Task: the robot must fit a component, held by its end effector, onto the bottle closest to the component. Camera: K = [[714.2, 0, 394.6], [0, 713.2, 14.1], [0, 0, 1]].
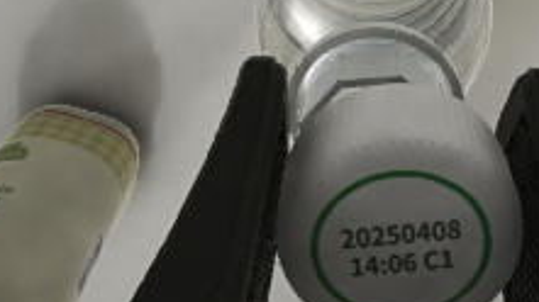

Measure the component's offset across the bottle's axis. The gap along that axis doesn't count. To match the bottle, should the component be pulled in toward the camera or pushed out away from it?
Pushed out

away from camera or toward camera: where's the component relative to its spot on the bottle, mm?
toward camera, 2.3 mm

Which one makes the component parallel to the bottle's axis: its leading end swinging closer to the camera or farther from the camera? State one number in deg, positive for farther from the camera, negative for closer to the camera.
1

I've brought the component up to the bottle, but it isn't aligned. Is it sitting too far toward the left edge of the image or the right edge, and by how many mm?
The right edge, 2.7 mm

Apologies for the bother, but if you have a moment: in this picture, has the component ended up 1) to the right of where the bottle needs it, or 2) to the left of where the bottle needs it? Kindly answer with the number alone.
1

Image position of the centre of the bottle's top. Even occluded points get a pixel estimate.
(376,148)

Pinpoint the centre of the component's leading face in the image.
(395,181)

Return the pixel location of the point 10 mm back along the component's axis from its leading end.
(399,226)

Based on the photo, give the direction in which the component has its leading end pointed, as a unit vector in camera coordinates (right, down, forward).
[-0.05, -0.35, 0.93]

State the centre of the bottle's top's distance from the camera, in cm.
11.5 cm

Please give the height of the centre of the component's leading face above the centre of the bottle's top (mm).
13.2 mm

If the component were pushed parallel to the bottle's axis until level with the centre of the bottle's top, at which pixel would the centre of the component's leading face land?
(392,134)

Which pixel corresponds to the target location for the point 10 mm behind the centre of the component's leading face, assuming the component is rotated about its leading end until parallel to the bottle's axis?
(398,225)
